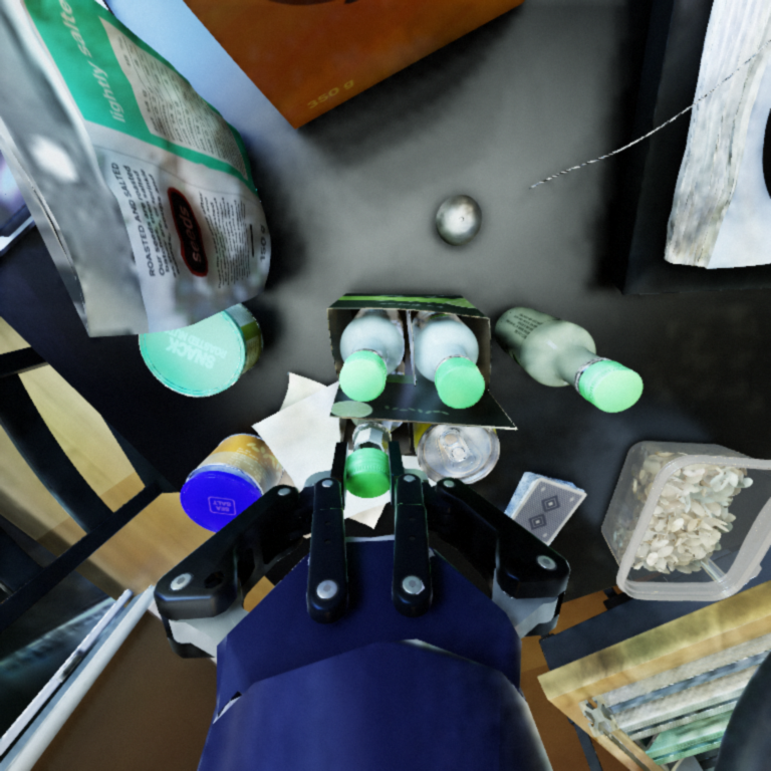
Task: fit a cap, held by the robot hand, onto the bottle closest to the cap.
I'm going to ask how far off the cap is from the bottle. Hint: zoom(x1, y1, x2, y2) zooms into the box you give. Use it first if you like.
zoom(300, 420, 410, 530)
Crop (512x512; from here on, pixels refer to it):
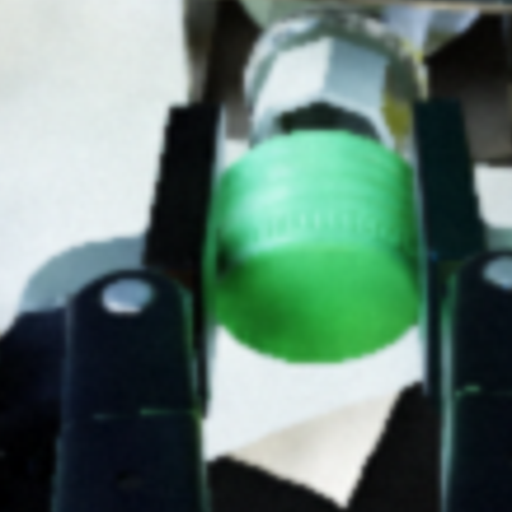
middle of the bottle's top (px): (323, 157)
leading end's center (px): (318, 191)
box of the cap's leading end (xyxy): [215, 122, 420, 254]
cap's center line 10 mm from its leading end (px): (319, 257)
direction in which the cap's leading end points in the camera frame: [-0.05, -0.61, 0.79]
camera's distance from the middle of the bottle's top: 19.9 cm
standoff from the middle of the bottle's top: 7.6 mm
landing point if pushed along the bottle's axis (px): (324, 157)

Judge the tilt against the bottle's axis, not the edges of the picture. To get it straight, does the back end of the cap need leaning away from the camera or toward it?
Toward the camera

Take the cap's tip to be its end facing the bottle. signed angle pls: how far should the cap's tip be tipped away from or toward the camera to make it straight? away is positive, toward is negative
+15°

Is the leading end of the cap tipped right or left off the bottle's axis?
left

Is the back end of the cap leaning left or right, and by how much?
Right, 8°
